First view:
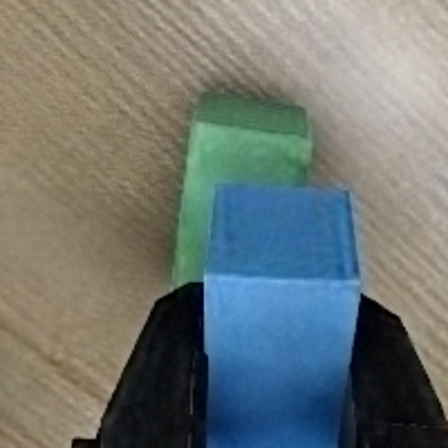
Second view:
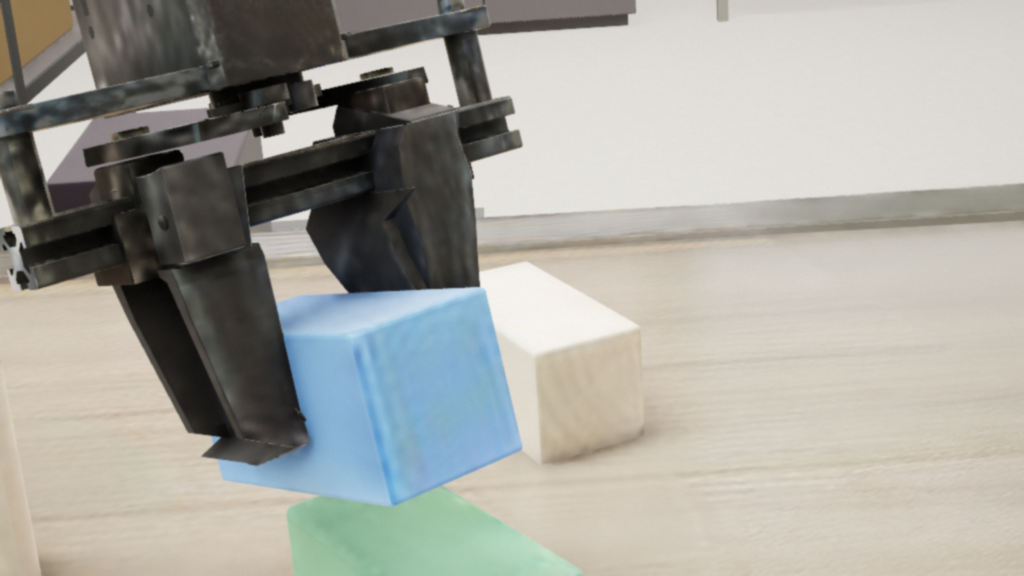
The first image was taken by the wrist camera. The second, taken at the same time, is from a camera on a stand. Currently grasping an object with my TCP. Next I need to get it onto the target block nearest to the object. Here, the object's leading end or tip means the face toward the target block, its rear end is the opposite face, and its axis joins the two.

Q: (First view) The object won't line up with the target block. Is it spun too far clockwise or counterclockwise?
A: It's spun 5.1° too far counterclockwise.
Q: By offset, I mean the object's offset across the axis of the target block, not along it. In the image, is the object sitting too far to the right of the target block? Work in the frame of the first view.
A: Yes
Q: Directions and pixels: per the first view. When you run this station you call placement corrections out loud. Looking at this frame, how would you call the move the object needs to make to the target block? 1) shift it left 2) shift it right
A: 1
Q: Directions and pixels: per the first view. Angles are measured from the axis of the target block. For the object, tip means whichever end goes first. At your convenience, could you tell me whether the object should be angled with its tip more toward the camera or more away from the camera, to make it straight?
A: Away
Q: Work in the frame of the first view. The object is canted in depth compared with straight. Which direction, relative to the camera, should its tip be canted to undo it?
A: Away from the camera
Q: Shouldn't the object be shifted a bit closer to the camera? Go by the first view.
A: Yes
